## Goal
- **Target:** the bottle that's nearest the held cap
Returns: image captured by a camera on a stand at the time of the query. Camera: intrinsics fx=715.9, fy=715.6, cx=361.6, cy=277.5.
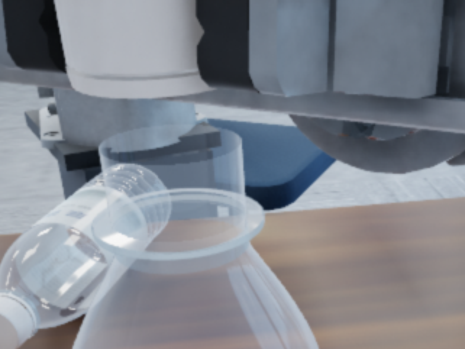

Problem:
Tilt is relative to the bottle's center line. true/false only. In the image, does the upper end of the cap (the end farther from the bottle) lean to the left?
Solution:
true
